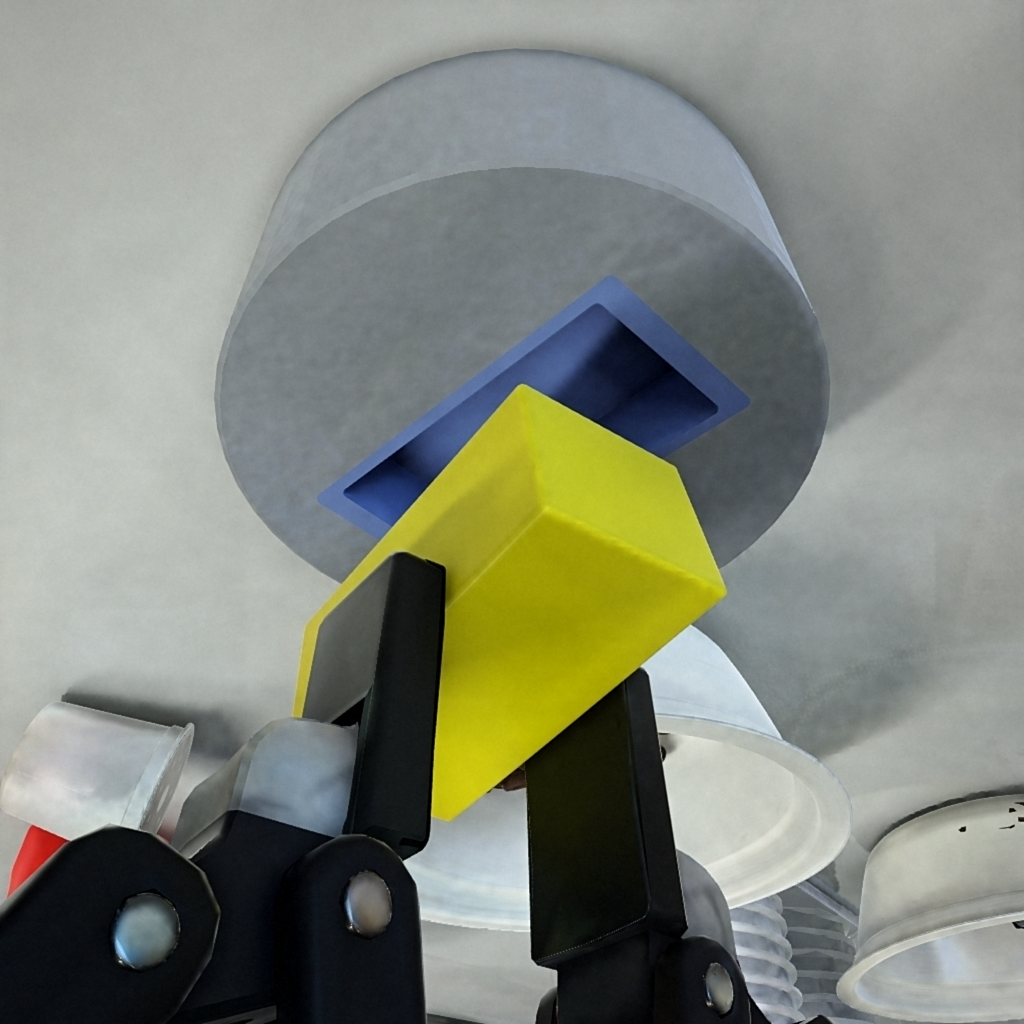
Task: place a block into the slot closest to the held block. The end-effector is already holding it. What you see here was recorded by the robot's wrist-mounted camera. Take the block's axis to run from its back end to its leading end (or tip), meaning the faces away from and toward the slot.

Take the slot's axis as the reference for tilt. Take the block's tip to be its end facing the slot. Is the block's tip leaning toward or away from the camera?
It's leaning away from the camera.
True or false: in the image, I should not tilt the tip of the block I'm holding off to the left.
True
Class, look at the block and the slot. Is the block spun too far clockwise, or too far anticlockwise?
anticlockwise
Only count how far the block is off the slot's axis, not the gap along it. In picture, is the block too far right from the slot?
No
